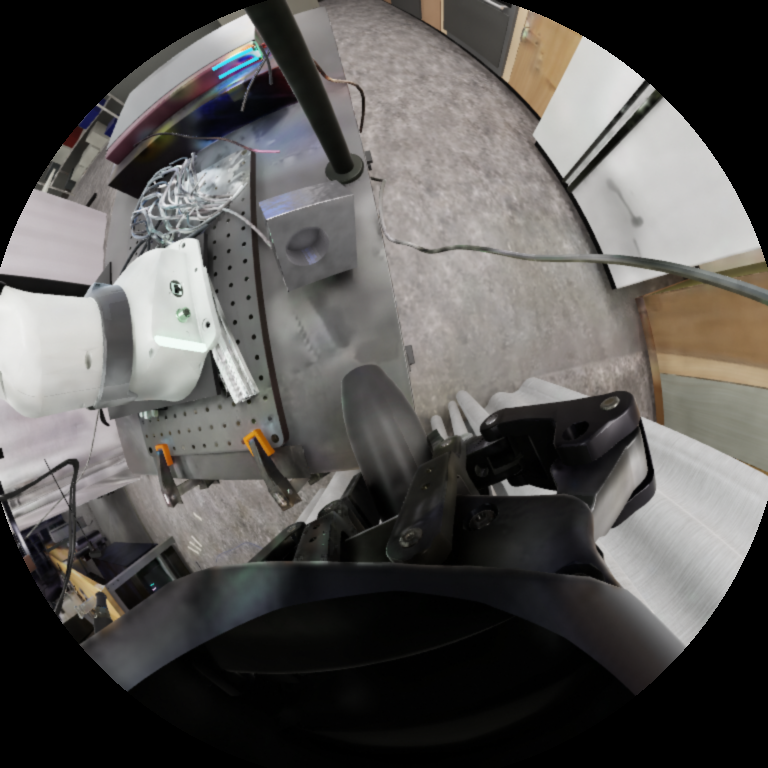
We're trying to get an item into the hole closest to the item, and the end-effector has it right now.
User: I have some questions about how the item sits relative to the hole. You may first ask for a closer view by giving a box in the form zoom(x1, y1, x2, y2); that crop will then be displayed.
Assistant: zoom(110, 100, 530, 520)
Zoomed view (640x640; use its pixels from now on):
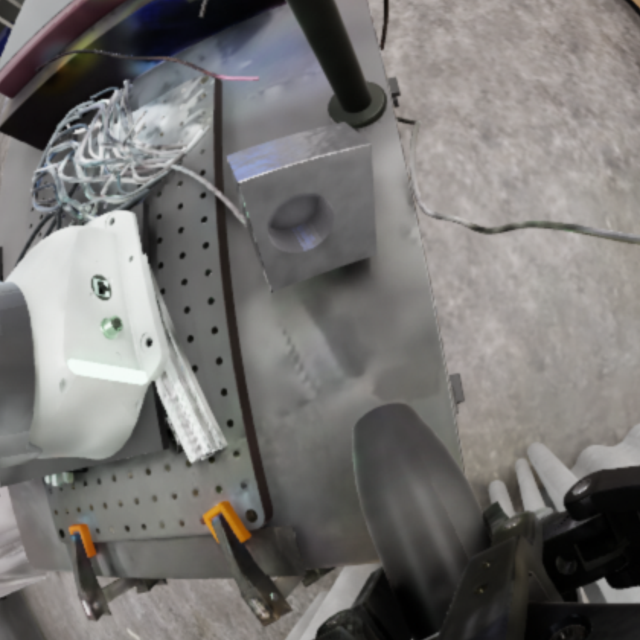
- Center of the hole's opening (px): [301, 223]
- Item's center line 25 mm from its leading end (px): [406, 477]
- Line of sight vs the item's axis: 63°
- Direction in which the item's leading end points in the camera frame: [-0.38, -0.83, 0.41]
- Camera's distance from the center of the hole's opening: 26.5 cm
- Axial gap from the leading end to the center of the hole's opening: 145.8 mm
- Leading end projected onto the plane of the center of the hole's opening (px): [278, 226]
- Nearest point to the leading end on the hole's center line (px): [414, 410]
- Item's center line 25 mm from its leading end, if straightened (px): [412, 474]
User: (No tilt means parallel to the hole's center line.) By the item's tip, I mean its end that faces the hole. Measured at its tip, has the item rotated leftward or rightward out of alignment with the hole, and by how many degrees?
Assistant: Rightward, 5°
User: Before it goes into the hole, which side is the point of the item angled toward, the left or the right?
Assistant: It's angled toward the right.
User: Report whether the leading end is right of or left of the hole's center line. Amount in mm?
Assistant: 12.8 mm left
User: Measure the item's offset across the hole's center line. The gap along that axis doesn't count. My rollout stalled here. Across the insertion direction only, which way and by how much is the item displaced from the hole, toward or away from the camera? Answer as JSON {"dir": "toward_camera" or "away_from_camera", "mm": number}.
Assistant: {"dir": "toward_camera", "mm": 7.0}
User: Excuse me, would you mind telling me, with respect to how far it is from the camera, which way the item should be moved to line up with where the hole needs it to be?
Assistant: Farther from the camera
